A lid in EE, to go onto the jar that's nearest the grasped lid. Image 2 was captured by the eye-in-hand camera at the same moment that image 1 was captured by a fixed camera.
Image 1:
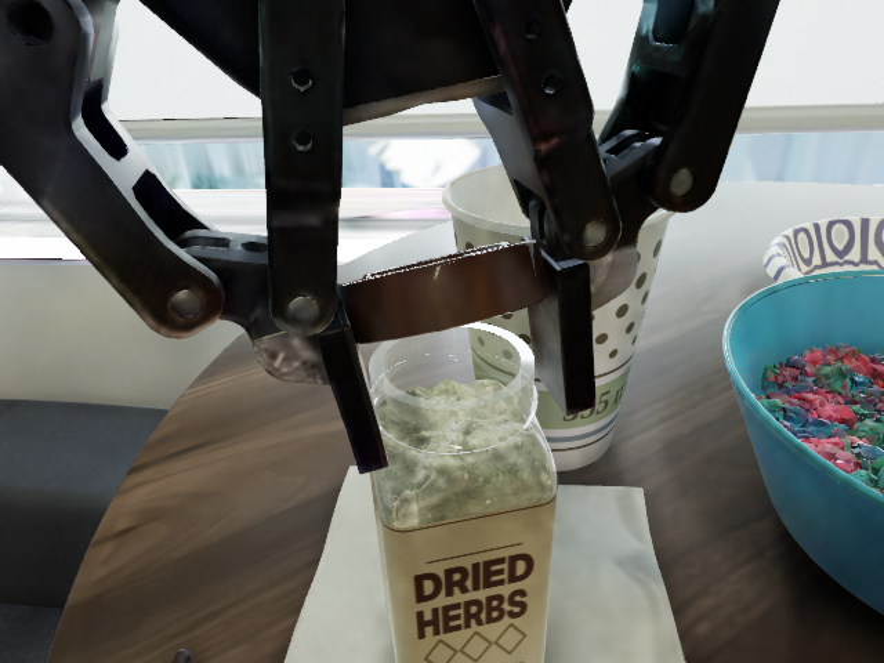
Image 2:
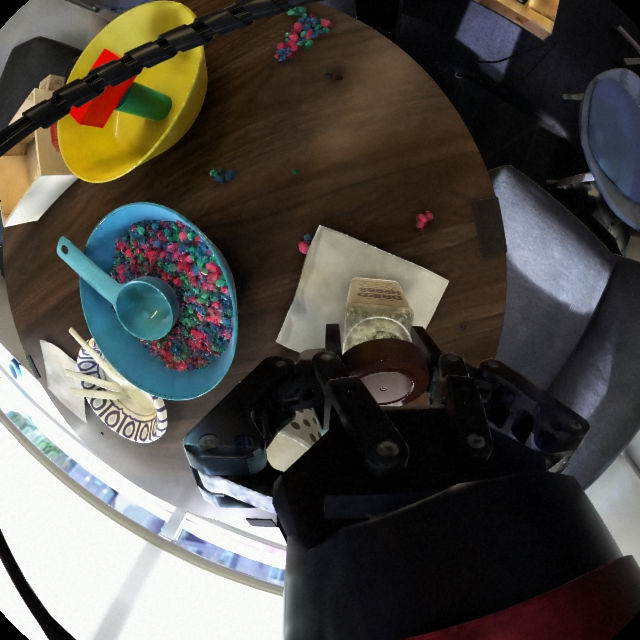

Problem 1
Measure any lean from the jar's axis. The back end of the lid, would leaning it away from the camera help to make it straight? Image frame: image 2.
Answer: No
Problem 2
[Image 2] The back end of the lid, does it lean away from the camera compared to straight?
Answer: Yes
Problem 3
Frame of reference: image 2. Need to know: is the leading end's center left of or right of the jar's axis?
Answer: Right
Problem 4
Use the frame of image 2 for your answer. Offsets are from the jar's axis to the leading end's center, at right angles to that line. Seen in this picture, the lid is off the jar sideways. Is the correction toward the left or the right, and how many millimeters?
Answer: Toward the left, 1 mm
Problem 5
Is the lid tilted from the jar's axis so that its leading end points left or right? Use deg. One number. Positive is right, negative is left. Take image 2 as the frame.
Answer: -1
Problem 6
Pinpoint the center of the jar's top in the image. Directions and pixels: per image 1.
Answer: (451, 360)
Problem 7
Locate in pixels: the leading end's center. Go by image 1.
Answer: (449, 316)
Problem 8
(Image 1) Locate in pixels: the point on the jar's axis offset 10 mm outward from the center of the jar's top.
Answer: (450, 322)
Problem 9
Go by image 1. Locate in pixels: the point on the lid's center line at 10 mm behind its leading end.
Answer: (438, 272)
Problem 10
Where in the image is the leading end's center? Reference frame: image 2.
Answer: (381, 367)
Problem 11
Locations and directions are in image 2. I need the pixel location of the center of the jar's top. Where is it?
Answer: (379, 358)
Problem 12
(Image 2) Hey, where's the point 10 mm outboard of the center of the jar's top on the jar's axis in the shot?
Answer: (379, 367)
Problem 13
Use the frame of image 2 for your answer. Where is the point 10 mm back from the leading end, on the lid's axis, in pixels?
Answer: (383, 384)
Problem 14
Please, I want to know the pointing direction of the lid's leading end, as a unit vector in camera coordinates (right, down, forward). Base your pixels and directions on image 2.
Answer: [0.03, -0.70, 0.71]
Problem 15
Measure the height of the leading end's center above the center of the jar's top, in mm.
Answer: 12 mm
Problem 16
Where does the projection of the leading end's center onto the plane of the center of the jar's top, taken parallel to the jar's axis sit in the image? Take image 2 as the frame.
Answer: (380, 356)
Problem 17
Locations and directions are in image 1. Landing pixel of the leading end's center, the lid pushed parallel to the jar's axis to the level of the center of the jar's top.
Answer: (450, 363)
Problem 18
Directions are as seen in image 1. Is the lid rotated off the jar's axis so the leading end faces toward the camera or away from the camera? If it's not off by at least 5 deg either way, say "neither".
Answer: Toward
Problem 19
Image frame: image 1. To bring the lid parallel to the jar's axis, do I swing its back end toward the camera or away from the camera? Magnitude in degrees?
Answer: Toward, 22 deg
